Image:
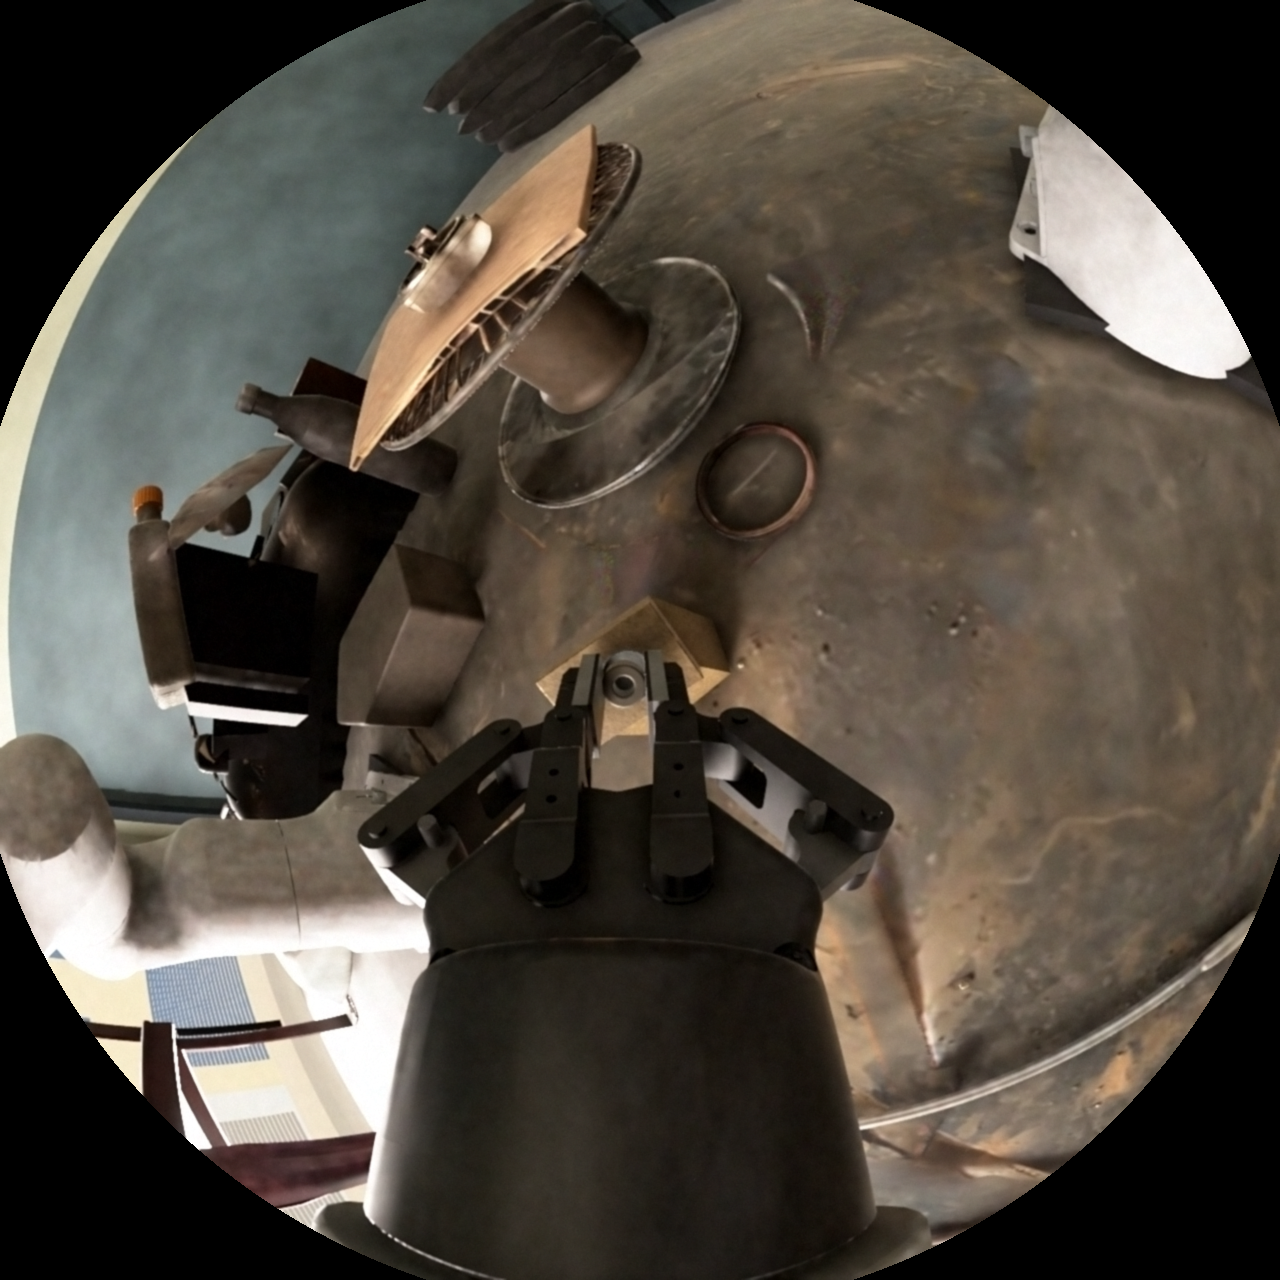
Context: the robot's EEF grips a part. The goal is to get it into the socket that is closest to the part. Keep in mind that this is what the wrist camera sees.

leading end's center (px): [624, 680]
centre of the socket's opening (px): [628, 676]
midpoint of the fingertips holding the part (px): [623, 682]
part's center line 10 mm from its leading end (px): [623, 686]
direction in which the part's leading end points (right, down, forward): [0.00, -0.13, 0.99]
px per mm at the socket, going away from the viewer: 2.3
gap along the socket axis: 4 mm
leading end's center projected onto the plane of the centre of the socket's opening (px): [624, 676]
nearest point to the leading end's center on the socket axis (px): [628, 680]
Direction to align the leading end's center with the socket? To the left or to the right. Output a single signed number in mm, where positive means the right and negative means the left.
2
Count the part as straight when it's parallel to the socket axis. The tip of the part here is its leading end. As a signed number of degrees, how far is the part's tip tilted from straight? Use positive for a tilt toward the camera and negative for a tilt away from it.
-7.5°
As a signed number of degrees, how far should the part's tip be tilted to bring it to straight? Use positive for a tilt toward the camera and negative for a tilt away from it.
+7.5°
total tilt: 7.5 degrees
